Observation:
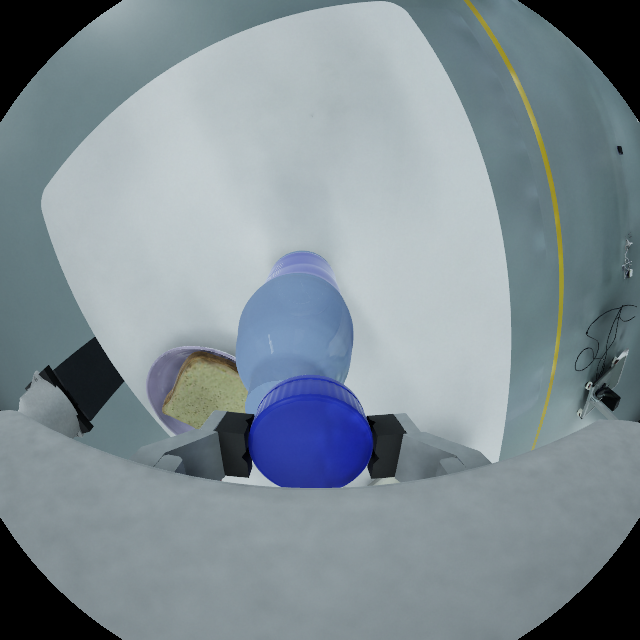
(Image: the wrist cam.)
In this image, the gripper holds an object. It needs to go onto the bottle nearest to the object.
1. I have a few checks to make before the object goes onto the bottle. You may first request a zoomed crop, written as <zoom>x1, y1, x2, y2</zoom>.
<zoom>210, 330, 430, 550</zoom>
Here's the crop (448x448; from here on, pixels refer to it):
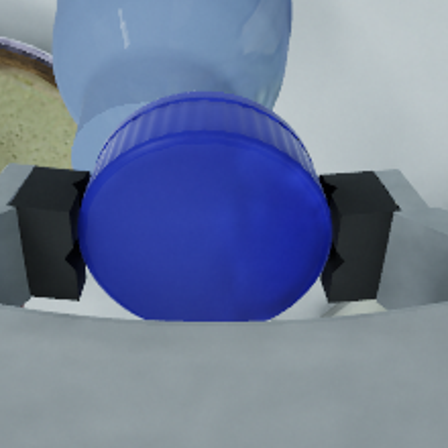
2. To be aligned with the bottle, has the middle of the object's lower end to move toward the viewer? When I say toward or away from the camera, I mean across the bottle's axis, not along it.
no
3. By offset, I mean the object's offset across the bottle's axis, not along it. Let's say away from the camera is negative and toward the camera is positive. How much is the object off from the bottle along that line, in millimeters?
+2.1 mm
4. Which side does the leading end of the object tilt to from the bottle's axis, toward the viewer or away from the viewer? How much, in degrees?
17° away
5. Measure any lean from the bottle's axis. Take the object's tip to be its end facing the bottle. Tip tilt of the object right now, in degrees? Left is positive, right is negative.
-2°
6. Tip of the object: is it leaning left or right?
Right.
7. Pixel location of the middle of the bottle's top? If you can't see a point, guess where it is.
[159, 172]
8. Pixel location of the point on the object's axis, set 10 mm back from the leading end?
[204, 221]
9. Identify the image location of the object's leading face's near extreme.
[210, 89]
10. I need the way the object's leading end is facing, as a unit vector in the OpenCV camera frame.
[-0.03, -0.10, 0.99]
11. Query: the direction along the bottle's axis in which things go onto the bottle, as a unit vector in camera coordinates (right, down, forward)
[-0.04, -0.39, 0.92]
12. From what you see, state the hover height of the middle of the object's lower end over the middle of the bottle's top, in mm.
7.4
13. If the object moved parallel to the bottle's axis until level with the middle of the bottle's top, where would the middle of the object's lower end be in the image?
[203, 166]
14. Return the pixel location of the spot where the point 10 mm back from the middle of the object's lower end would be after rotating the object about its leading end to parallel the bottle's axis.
[205, 234]
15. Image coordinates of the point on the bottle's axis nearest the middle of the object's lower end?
[156, 199]
